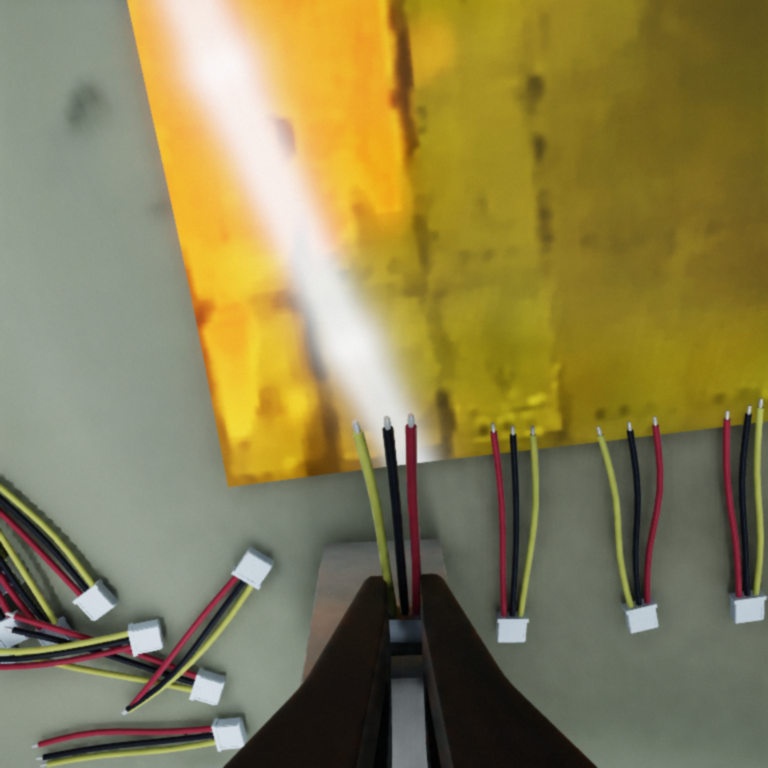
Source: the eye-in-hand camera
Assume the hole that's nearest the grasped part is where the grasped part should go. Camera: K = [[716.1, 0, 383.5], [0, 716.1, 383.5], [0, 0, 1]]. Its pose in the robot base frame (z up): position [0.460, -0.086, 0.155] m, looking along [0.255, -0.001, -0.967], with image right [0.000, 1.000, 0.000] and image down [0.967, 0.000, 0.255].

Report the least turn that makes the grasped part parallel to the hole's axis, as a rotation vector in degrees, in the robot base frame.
[1, -22, 0]

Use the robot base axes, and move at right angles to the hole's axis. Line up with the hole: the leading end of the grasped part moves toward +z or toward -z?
-z

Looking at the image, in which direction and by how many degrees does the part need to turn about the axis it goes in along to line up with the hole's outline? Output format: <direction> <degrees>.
counterclockwise 4

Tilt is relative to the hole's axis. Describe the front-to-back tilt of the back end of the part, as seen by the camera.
Leaning toward the camera

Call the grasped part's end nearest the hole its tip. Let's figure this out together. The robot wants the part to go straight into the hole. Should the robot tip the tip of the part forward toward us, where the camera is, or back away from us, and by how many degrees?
Forward toward us, 22 degrees.

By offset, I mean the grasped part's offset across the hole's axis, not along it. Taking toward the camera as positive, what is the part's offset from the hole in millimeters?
1.9 mm

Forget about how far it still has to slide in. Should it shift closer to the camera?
No

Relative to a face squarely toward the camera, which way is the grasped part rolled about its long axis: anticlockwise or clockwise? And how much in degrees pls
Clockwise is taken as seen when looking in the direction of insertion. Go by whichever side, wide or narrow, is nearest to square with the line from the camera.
clockwise, 3°

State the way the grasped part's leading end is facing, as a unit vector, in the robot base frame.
[0.93, 0.04, -0.37]
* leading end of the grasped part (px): [406, 636]
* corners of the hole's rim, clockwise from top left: [380, 639], [432, 637], [434, 654], [380, 656]
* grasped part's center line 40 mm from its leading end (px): [398, 450]
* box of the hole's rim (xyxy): [380, 637, 434, 656]
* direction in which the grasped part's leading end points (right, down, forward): [0.04, 0.80, 0.59]
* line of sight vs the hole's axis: 55°
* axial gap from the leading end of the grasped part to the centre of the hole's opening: 3.2 mm
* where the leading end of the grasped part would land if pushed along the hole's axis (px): [406, 653]
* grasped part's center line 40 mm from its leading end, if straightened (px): [397, 397]
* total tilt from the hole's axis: 22°
